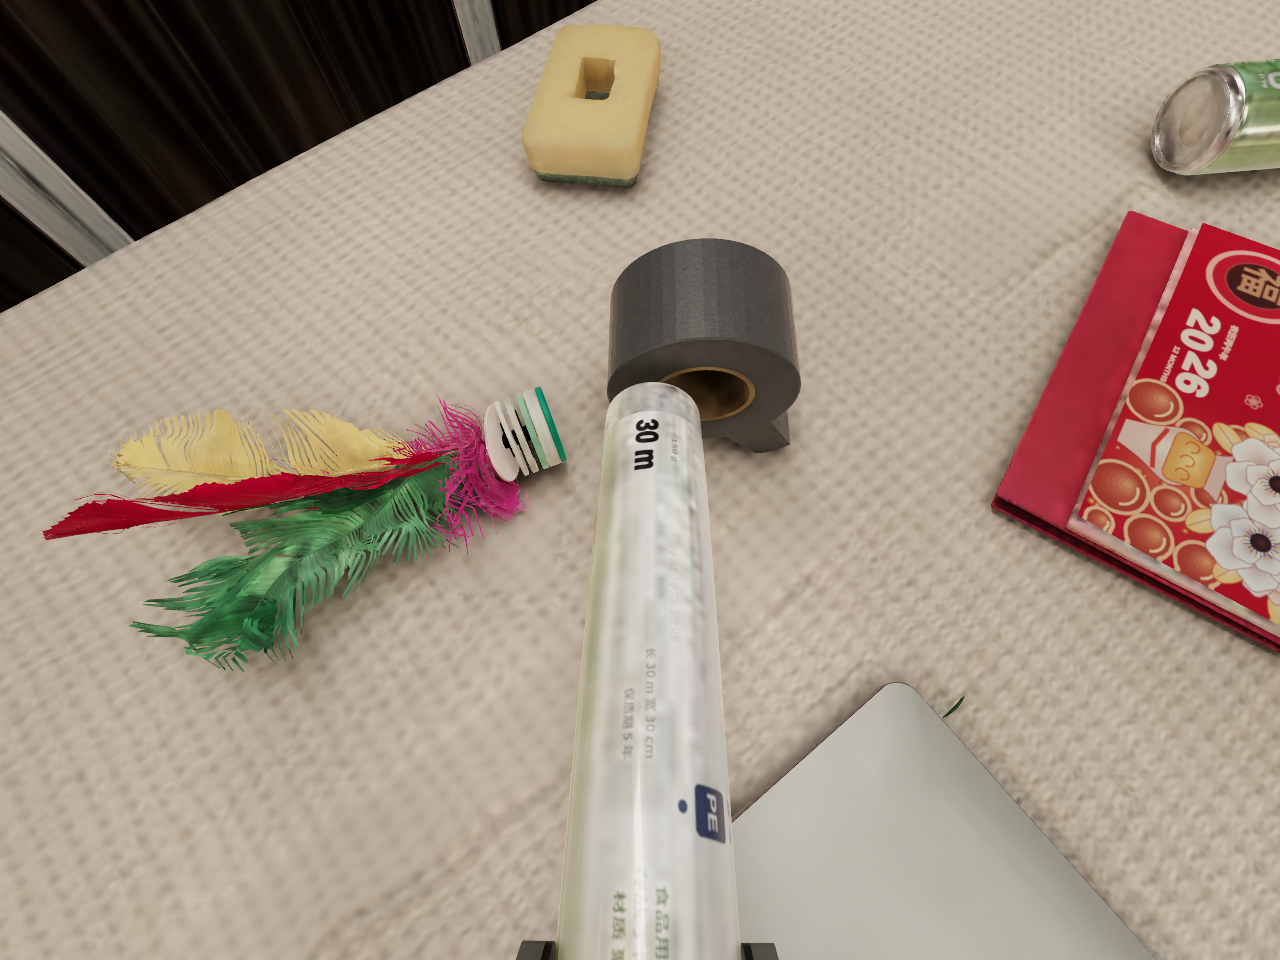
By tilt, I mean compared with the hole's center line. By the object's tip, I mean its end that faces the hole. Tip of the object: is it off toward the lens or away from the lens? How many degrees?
Away from the lens, 20°

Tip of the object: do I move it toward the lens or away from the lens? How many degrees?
Toward the lens, 20°

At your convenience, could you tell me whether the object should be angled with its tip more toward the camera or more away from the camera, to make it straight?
Toward

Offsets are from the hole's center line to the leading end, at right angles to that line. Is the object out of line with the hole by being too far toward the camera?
Yes

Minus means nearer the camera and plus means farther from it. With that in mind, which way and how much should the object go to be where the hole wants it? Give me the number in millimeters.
+9.6 mm

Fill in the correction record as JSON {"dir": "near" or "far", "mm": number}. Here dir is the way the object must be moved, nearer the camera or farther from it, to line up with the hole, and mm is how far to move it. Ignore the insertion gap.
{"dir": "far", "mm": 9.6}

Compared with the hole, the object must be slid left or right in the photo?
Right
